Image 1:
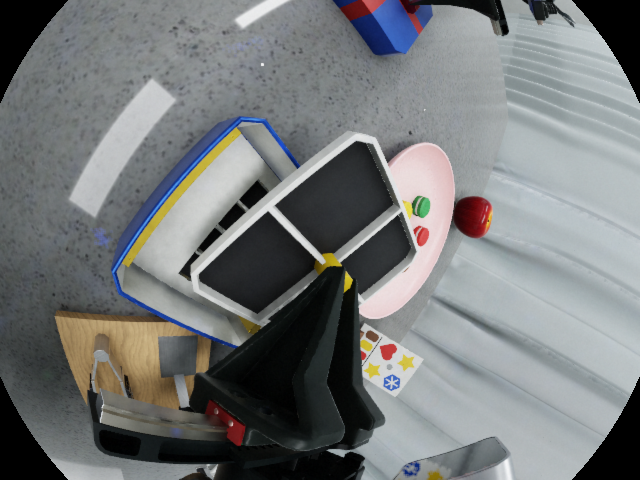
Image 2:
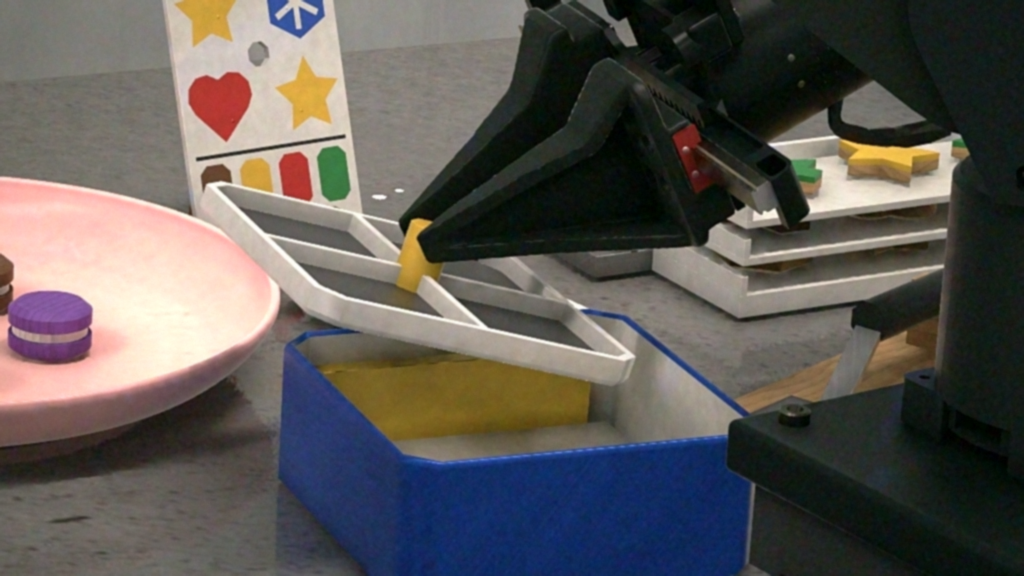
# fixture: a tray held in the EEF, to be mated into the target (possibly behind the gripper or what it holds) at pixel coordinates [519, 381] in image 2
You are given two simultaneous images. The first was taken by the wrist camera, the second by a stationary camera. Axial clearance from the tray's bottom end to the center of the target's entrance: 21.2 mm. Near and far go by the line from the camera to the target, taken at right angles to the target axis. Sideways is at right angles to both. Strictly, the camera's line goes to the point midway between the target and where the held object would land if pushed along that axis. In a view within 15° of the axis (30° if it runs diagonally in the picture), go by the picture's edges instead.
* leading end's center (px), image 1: (323, 259)
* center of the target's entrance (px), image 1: (248, 258)
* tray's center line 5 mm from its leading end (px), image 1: (326, 264)
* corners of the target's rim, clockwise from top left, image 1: (254, 109), (349, 238), (253, 353), (107, 284)
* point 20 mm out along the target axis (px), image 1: (263, 274)
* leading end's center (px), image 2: (409, 295)
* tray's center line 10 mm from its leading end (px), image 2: (419, 265)
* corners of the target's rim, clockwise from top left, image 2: (282, 334), (613, 308), (767, 430), (414, 464)
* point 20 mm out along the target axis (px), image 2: (523, 320)
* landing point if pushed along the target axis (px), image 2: (405, 360)
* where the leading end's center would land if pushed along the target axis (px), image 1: (302, 245)
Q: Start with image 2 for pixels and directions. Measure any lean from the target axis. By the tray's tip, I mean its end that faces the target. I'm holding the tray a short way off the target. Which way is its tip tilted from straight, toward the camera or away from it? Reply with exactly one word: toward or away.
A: toward
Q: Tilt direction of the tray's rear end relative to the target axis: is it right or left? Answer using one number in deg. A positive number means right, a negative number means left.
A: 15
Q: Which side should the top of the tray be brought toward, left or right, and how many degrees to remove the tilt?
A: Left, 15°
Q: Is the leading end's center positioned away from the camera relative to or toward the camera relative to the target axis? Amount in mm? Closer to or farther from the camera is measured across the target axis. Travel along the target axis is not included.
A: 12.7 mm away
